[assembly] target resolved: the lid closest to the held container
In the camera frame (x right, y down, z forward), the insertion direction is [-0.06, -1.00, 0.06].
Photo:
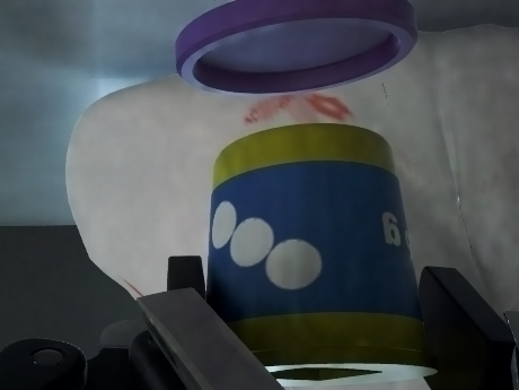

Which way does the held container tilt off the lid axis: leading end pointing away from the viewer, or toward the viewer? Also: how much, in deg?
10.0 degrees away
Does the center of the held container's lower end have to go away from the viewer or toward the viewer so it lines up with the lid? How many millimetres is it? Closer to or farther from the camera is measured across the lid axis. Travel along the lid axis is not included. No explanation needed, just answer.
1 mm toward
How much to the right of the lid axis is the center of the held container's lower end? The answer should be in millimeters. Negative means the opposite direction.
0
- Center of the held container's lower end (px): (301, 157)
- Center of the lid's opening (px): (293, 62)
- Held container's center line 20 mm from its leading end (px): (305, 247)
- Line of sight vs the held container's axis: 69.0 degrees
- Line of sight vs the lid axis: 72.2 degrees
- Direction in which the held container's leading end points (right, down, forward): [-0.01, -0.97, 0.23]
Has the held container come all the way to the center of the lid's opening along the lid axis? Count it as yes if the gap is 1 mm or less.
No
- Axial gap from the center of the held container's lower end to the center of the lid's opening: 21 mm
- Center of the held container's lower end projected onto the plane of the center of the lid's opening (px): (294, 63)
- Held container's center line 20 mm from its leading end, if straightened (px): (307, 249)
